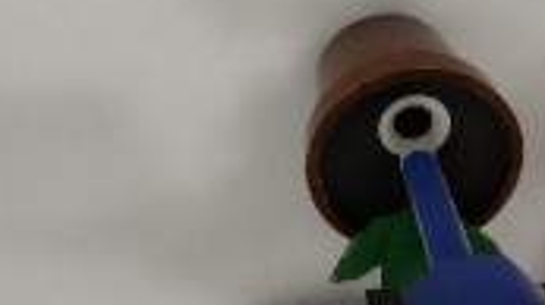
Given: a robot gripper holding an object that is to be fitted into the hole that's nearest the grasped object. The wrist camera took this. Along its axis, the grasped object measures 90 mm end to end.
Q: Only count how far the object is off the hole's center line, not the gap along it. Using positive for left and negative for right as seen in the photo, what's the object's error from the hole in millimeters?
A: +2.5 mm
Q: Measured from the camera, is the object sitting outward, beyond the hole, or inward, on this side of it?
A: Outward
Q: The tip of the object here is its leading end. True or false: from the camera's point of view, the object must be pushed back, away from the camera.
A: False
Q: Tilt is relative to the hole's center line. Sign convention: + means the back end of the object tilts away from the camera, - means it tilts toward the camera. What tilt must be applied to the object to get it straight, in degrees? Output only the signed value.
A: +2.1
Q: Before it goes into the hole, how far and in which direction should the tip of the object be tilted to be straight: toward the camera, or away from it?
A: 2.1° toward the camera
